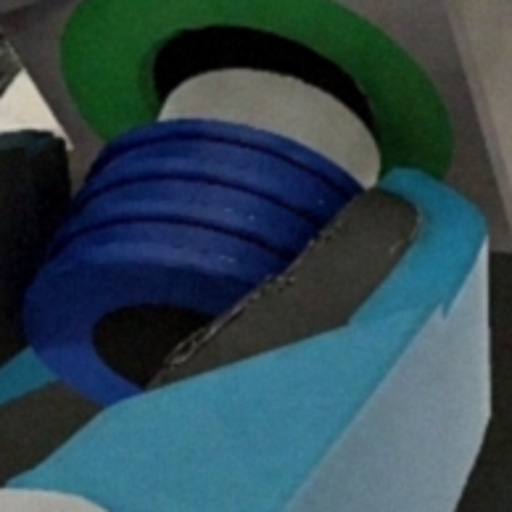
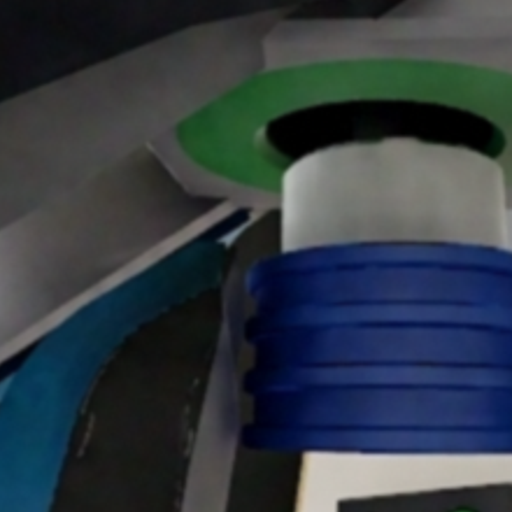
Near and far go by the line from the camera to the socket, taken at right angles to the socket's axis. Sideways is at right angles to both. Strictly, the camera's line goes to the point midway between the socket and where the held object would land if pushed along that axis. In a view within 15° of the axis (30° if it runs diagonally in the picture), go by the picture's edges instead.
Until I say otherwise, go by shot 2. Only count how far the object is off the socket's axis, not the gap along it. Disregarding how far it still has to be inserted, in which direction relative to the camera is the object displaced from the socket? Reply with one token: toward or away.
away

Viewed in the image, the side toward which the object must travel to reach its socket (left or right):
Left

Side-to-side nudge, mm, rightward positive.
-2.2 mm
